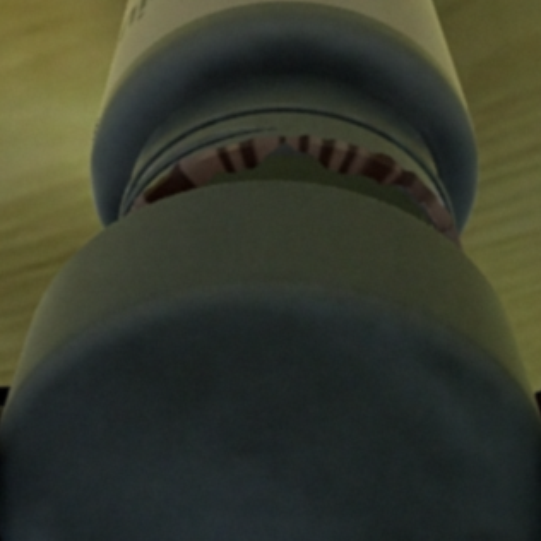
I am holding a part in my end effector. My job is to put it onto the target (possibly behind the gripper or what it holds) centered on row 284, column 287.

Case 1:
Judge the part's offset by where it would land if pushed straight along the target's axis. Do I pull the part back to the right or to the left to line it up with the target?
right
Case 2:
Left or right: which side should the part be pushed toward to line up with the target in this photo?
right
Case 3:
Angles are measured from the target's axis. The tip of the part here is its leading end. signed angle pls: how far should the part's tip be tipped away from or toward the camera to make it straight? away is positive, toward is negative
-6.6°
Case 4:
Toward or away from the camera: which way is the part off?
Away from the camera
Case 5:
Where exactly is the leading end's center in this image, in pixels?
[269, 390]
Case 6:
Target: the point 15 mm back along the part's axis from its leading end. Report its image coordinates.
[269, 509]
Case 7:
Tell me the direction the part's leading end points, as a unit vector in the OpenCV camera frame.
[0.03, -0.44, 0.90]
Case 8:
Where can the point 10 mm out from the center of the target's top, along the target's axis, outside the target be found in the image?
[289, 350]
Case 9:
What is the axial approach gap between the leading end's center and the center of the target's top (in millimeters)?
14 mm
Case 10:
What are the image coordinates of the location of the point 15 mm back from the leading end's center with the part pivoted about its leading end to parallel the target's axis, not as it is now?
[270, 521]
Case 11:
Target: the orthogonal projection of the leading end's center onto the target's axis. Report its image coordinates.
[290, 378]
